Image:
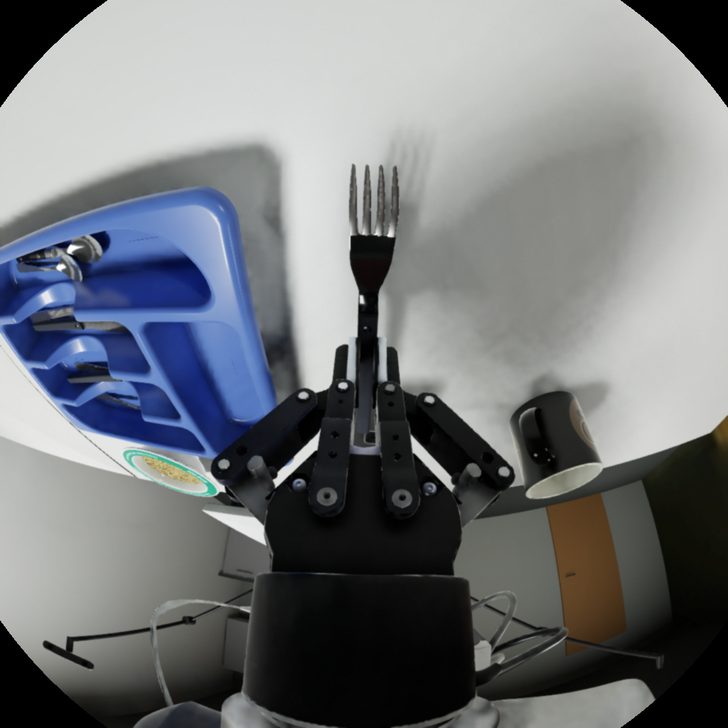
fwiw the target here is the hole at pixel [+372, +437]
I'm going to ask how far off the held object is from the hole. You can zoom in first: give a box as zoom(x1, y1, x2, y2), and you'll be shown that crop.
zoom(300, 370, 400, 470)
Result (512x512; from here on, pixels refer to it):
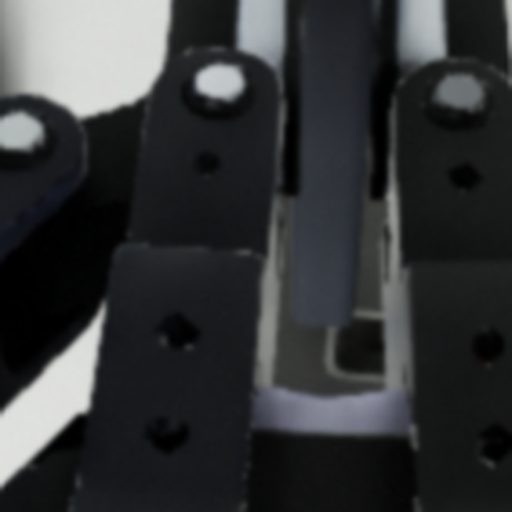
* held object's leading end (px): (323, 305)
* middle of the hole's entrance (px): (370, 346)
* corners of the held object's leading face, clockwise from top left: (295, 281), (356, 286), (352, 330), (290, 325)
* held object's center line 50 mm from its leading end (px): (332, 90)
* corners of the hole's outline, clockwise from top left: (337, 314), (408, 321), (404, 377), (331, 371)
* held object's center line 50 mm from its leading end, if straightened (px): (333, 111)
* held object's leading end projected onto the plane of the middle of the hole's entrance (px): (321, 352)
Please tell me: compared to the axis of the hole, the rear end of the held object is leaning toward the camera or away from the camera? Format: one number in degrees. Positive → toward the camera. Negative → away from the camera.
-4.1
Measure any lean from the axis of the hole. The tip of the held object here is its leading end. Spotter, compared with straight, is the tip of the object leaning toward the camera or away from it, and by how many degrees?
Toward the camera, 4.1°
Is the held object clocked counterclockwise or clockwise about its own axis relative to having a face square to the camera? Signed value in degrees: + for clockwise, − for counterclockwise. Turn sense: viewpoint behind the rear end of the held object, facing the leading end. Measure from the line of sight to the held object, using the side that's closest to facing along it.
2.5
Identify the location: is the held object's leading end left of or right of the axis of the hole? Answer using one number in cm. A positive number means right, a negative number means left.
-0.81
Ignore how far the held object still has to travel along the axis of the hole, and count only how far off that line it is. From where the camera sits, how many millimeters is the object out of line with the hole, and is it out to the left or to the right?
8.1 mm, to the left
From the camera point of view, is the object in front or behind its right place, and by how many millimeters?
In front, 1.9 mm
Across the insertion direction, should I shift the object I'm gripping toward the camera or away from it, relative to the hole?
I should shift it away from the camera.
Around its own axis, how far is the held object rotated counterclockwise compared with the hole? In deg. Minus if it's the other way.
0.7
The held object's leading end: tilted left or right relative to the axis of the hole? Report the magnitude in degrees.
right, 0.4 deg
